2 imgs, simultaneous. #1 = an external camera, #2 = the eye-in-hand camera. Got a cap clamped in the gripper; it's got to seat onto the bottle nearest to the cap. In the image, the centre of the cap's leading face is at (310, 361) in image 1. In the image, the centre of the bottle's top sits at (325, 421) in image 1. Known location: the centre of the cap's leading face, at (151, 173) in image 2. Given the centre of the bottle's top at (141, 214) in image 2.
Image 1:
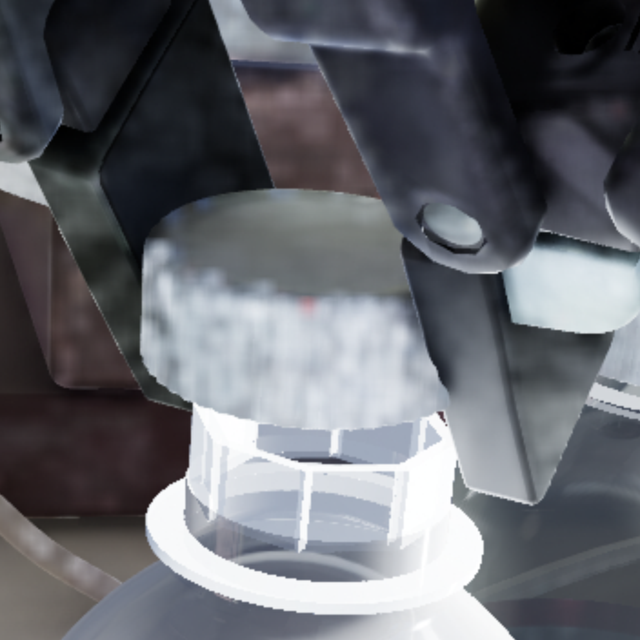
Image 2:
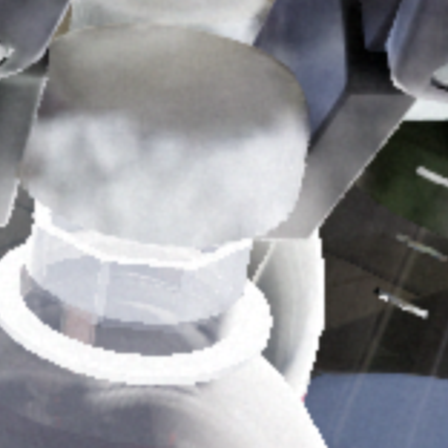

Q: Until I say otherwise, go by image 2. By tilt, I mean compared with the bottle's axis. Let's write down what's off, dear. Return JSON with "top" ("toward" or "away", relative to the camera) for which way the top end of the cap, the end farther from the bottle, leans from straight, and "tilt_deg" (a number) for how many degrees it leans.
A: {"top": "toward", "tilt_deg": 3.3}

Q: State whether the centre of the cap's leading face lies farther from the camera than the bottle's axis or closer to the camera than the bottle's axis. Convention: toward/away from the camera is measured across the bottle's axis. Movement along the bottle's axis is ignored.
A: Closer

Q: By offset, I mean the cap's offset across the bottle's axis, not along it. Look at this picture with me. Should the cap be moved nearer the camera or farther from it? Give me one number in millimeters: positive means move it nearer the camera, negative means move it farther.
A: -3.7 mm

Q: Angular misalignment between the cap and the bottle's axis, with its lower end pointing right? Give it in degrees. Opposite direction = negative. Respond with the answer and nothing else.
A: -0.8

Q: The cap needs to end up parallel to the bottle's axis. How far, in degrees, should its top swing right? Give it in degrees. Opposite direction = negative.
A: -0.8

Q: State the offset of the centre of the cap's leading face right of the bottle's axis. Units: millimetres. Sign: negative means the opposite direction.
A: 0.4

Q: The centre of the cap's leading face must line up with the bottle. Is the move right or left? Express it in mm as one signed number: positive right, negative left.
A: -0.4
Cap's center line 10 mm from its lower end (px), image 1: (316, 254)
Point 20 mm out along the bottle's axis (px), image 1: (345, 209)
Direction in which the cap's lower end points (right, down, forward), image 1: [-0.10, 0.85, 0.51]
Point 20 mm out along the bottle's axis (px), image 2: (167, 44)
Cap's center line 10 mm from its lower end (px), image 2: (166, 88)
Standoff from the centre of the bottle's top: 6.9 mm
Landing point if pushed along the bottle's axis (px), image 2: (142, 230)
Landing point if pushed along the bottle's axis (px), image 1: (304, 432)

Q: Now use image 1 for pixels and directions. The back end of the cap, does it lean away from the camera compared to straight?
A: No

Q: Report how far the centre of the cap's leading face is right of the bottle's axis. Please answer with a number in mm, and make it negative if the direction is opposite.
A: -1.9

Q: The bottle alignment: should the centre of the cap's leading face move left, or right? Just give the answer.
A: Right
